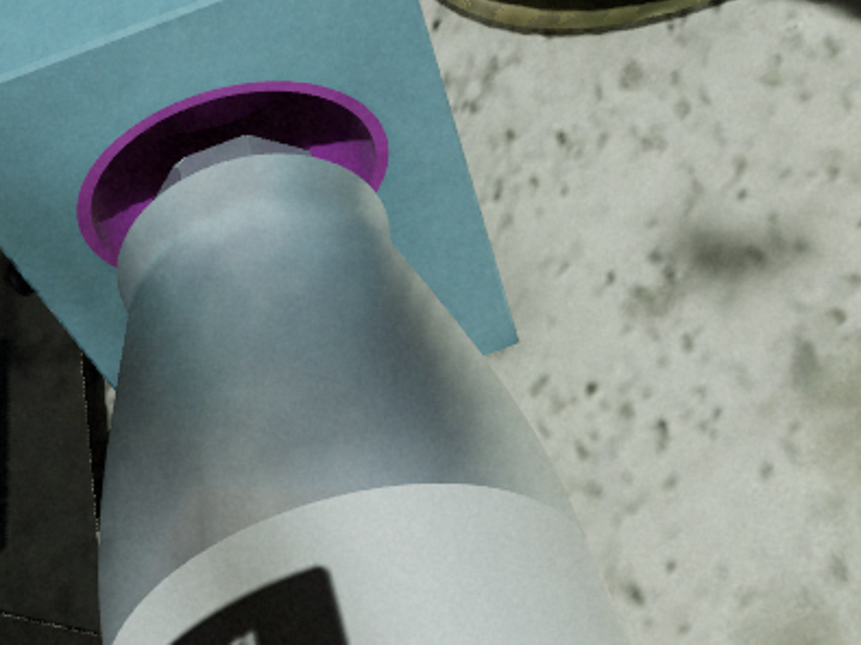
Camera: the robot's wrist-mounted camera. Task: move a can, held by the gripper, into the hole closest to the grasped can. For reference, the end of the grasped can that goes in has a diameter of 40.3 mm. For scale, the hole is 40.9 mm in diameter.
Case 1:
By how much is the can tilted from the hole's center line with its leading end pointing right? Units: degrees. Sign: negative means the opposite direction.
0.8
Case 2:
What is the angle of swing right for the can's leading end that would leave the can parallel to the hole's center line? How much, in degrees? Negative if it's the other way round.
-0.8
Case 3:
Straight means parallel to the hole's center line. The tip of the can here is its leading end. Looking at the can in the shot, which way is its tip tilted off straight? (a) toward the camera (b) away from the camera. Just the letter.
b
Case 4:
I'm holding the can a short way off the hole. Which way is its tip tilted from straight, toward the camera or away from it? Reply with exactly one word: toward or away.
away
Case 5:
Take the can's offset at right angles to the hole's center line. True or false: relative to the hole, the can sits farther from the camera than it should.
False
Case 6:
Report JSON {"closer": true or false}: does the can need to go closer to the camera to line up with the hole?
{"closer": false}
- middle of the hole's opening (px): (235, 189)
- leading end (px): (239, 204)
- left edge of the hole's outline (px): (94, 230)
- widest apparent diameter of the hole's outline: 293 px
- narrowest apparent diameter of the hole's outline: 171 px
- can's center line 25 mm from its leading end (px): (276, 341)
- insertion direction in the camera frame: [-0.26, -0.75, 0.61]
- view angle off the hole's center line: 54.2°
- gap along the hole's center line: 5.7 mm
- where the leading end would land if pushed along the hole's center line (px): (230, 172)
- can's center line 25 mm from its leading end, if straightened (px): (284, 360)
